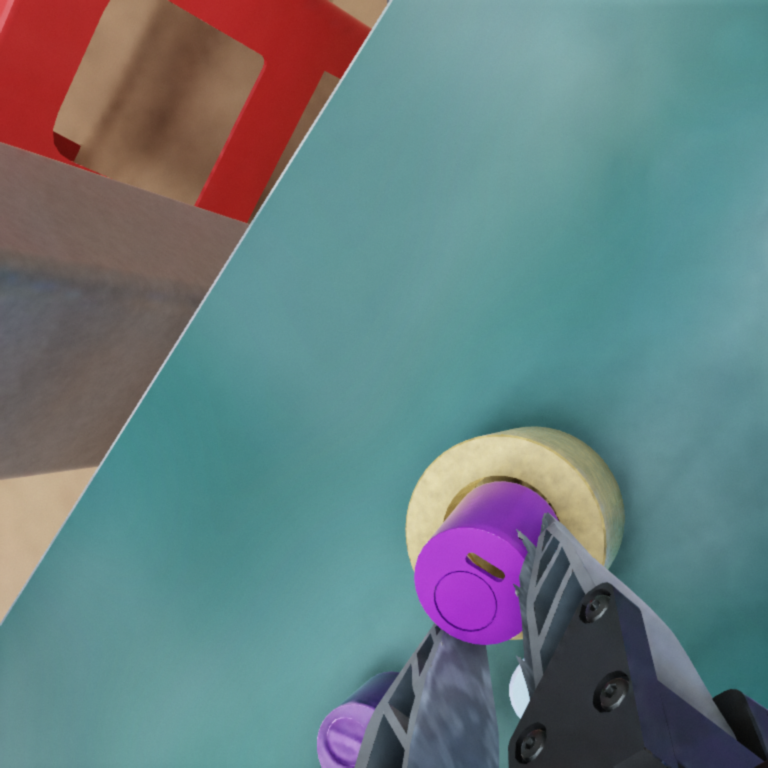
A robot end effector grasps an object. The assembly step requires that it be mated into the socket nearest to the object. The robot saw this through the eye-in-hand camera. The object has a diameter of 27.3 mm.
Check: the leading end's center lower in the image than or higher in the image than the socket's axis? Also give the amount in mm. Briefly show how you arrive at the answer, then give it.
Leading end at [507, 533], socket at [500, 537]
Gap along the axis ≈ 5.5 mm
Pushed straight in, it lands at [512, 529]
Its miss has a component of 8.2 px toward the top of the picture
Scale that way ≈ 3.93 px/mm
Offset = 8.2 / 3.93 = 2.1 mm
=> 2.1 mm higher

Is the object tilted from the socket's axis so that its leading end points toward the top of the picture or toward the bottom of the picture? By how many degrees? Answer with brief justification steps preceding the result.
Leading end at [507, 533]
30 mm back along its center line: [473, 587]
If it were straight, that would be at [473, 556]
The difference has a component of 31.1 px toward the bottom of the picture
At about 4.65 px/mm, that's 31.1 / 4.65 = 6.7 mm
Its tail end leans asin(6.7 / 30) = 13° that way, so its leading end points toward the top of the picture
=> 13° up

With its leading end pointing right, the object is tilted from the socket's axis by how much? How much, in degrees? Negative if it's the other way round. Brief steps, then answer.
Leading end at [507, 533]
30 mm back along its center line: [473, 587]
If it were straight, that would be at [473, 556]
The difference has a component of 1.2 px left
At about 4.52 px/mm, that's 1.2 / 4.52 = 0.3 mm
Its tail end leans asin(0.3 / 30) = 1° that way, so its leading end points right
=> 1
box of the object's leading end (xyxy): [454, 480, 562, 584]
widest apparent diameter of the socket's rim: 127 px
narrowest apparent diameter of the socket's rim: 117 px
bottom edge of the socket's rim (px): [500, 598]
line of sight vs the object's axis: 27°
